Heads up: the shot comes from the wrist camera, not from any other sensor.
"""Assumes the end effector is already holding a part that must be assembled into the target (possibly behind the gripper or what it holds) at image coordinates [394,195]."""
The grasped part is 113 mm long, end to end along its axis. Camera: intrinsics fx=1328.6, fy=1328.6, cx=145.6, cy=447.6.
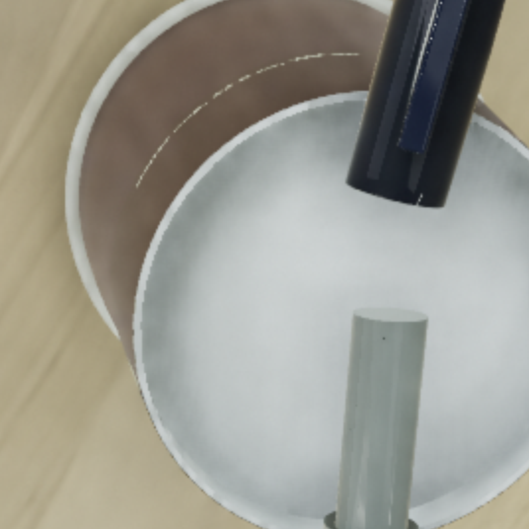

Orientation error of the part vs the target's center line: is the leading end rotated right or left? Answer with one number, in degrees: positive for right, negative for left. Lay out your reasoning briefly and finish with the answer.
Leading end at (390, 314)
20 mm back along its center line: (375, 473)
If it were straight, that would be at (345, 468)
The difference has a component of 30.5 px right
At about 8.17 px/mm, that's 30.5 / 8.17 = 3.7 mm
Its rear end leans asin(3.7 / 20) = 11° that way, so its leading end points left
Answer: -11
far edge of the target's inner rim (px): (395, 191)
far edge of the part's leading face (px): (391, 307)
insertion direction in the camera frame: [0.22, -0.92, -0.32]
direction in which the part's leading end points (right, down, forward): [0.04, -0.96, -0.29]
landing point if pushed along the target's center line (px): (420, 209)
